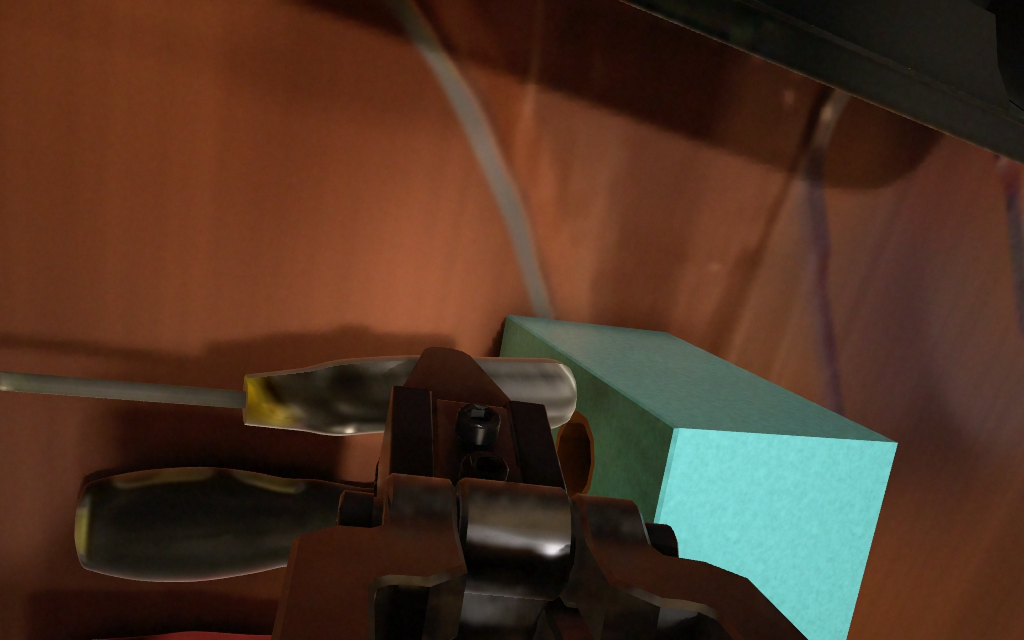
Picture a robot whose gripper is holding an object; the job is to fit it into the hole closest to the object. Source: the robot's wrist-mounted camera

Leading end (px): (567, 394)
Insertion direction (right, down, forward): [0.93, 0.10, 0.36]

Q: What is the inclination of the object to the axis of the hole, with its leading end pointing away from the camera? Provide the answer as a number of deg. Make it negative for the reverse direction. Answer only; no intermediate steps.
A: 1

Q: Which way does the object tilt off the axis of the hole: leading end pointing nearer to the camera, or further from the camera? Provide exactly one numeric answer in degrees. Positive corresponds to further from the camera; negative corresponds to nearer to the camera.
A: 1

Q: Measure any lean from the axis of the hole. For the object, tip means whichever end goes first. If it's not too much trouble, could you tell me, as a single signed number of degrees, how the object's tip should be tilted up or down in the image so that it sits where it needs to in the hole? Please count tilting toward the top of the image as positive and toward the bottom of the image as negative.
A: -4°
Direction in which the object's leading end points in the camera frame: [0.92, 0.04, 0.39]
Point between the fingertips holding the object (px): (439, 375)
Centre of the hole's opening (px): (573, 458)
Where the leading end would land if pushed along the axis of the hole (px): (602, 396)
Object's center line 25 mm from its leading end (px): (433, 392)

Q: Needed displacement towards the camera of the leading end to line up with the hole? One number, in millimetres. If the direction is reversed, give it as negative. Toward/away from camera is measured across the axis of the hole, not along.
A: -10.8

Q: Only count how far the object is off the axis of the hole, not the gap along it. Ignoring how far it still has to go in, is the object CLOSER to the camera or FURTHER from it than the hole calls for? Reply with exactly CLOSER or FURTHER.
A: CLOSER
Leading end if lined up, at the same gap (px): (539, 457)
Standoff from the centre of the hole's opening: 7.1 mm
